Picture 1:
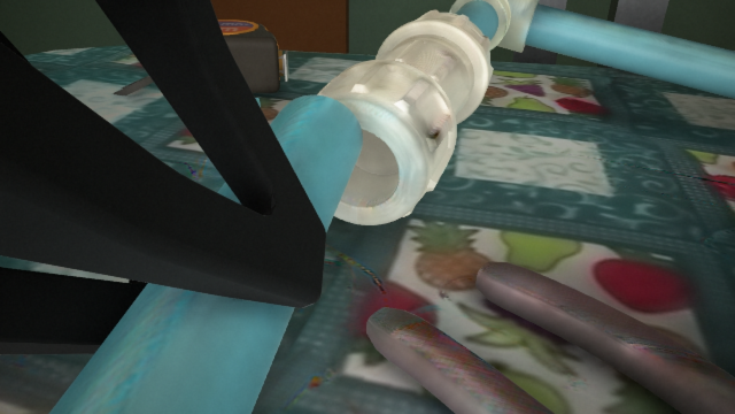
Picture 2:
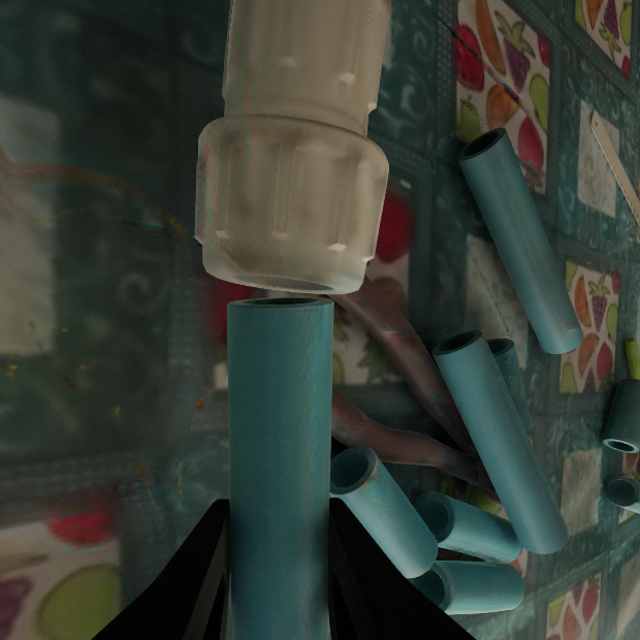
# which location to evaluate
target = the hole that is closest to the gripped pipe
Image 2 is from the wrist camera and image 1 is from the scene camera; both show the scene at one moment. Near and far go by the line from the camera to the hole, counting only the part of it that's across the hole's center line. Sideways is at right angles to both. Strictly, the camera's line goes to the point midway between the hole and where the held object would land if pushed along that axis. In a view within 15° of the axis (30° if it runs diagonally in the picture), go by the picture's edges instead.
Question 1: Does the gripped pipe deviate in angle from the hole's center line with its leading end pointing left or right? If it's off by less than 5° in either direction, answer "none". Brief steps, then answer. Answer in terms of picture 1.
Leading end at [319, 134]
50 mm back along its center line: [241, 270]
If it were straight, that would be at [196, 252]
The difference has a component of 45.4 px right
At about 6.14 px/mm, that's 45.4 / 6.14 = 7.4 mm
Its tail end leans asin(7.4 / 50) = 9° that way, so its leading end points left
=> left
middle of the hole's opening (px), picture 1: [355, 169]
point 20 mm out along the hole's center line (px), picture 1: [322, 208]
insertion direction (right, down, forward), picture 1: [0.34, -0.49, 0.80]
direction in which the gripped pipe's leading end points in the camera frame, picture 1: [0.19, -0.55, 0.81]
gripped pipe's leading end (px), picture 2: [280, 298]
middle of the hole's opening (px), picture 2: [283, 283]
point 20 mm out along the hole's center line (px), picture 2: [273, 373]
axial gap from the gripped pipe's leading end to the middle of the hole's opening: 4.2 mm
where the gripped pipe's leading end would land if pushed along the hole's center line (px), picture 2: [283, 276]
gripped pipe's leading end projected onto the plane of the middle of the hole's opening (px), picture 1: [326, 127]
